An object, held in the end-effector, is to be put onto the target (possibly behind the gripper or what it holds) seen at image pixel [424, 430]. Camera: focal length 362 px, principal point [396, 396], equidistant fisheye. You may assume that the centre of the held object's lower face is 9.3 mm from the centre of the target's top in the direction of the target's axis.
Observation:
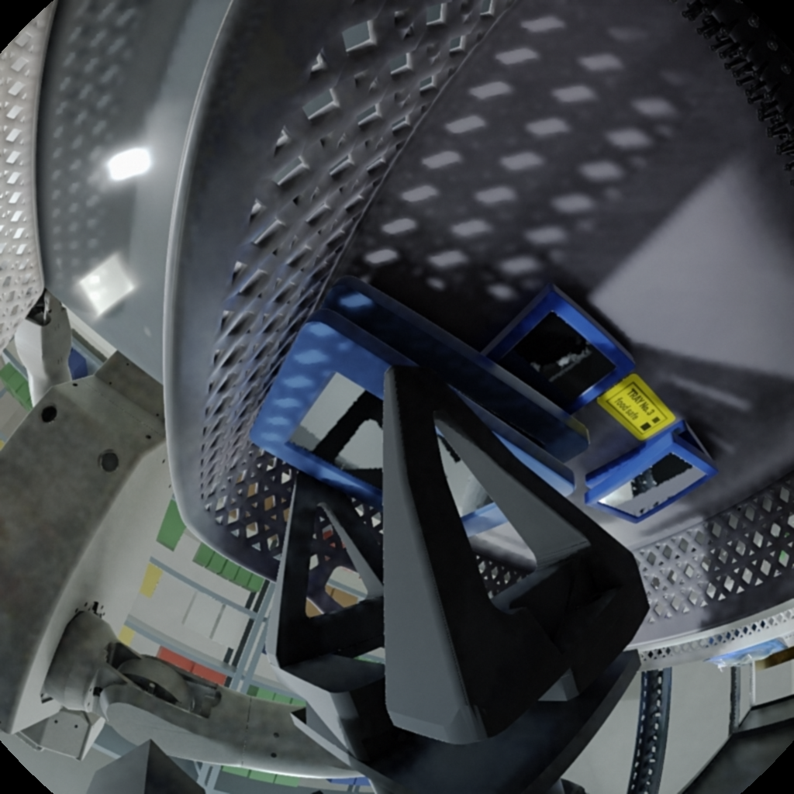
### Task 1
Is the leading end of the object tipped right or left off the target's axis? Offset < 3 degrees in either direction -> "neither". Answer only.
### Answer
neither

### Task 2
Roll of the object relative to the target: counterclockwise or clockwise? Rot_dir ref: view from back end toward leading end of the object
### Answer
clockwise

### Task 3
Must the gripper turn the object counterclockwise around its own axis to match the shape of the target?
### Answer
yes

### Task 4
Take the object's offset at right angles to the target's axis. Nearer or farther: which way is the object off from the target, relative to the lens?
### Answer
Farther

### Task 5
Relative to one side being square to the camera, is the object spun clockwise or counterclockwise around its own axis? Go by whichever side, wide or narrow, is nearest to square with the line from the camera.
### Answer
clockwise

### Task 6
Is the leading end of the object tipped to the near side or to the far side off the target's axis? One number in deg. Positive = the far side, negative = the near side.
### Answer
0

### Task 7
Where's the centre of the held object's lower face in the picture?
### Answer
[407, 453]

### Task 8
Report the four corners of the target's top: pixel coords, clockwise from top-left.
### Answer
[333, 278], [596, 445], [474, 514], [274, 412]

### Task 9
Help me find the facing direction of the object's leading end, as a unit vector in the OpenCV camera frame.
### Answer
[0.21, -0.69, 0.69]

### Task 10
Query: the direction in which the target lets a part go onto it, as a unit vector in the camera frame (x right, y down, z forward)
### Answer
[0.23, -0.69, 0.69]

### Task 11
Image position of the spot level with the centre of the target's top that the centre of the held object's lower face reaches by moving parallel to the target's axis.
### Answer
[412, 433]

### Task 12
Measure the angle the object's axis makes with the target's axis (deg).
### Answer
1
